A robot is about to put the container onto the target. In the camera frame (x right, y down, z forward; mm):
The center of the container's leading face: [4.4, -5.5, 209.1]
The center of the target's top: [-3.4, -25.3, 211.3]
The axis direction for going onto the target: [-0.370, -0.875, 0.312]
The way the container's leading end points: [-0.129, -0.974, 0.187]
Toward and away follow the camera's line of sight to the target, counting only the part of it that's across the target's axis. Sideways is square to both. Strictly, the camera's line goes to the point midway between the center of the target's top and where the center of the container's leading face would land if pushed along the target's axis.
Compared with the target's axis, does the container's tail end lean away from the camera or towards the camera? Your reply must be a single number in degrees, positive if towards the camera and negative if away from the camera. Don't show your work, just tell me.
-7

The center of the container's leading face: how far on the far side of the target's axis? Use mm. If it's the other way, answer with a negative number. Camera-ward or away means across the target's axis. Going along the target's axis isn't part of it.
+4.6

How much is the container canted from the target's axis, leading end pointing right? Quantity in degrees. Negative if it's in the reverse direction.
+15
